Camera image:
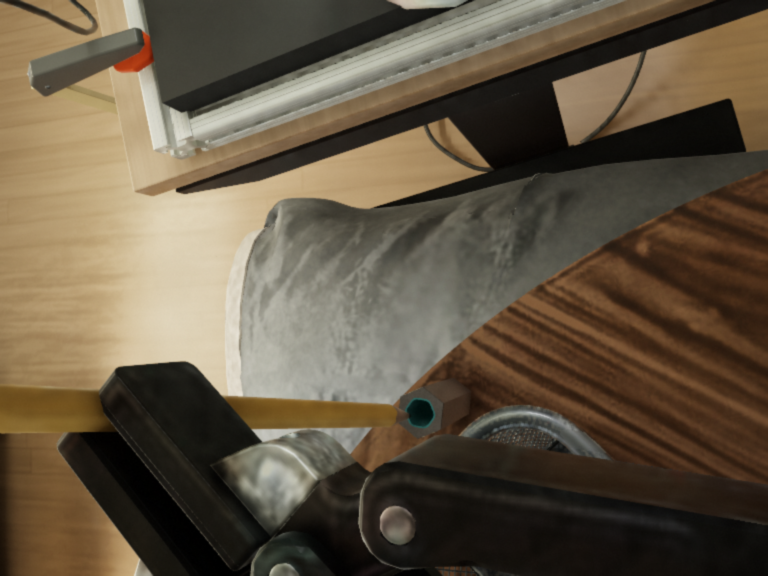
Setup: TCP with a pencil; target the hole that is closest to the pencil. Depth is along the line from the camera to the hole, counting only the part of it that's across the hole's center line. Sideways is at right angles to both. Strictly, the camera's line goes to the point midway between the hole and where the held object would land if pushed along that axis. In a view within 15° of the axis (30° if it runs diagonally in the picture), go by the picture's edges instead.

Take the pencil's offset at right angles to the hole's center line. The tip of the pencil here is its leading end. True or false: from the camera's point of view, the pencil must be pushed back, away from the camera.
False
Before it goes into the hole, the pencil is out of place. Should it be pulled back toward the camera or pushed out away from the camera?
Pulled back
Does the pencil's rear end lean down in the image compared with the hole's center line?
No
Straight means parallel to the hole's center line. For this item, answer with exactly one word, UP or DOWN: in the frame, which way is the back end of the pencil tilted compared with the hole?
UP
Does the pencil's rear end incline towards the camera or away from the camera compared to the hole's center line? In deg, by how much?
4° away
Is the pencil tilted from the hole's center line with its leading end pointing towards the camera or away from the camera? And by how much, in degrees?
4° towards
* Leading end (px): (410, 415)
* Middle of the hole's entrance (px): (420, 413)
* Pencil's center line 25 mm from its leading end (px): (375, 415)
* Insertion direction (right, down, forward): [0.33, 0.06, 0.94]
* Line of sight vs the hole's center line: 18°
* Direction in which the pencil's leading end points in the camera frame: [0.45, 0.17, 0.88]
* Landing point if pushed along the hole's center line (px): (413, 414)
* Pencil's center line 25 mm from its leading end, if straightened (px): (385, 426)
